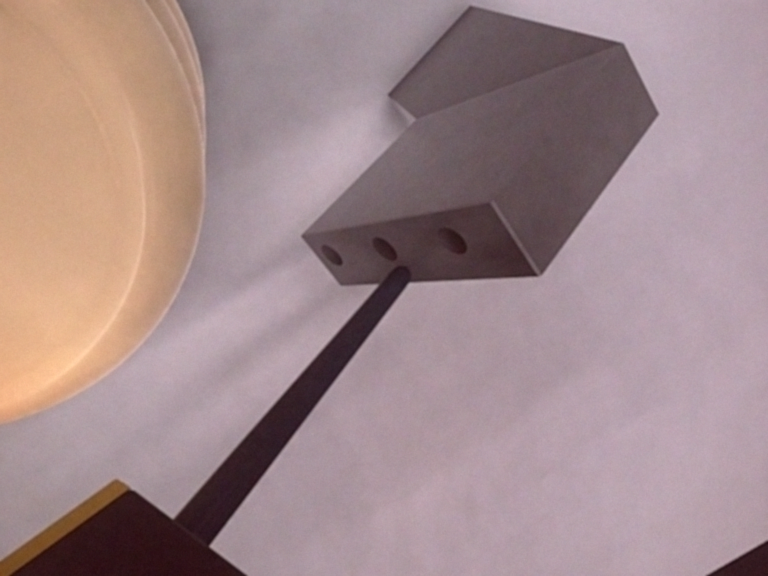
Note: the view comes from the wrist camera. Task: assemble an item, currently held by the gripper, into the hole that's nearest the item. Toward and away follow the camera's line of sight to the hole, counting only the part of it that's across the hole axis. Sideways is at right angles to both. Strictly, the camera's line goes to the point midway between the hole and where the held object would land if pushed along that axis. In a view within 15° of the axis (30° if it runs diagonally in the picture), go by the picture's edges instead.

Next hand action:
Tilt the item's rear end 7° farther from the camera, pivoting on its leading end. Shift the item 6.2 mm left. Then guide it straight in.
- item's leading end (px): (406, 270)
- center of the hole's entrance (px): (384, 249)
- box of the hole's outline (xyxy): [372, 237, 397, 260]
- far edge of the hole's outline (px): (380, 254)
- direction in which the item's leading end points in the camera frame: [0.54, -0.65, 0.54]
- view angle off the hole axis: 62°
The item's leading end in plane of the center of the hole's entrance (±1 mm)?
yes
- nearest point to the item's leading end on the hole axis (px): (382, 251)
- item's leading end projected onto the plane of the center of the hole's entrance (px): (407, 268)
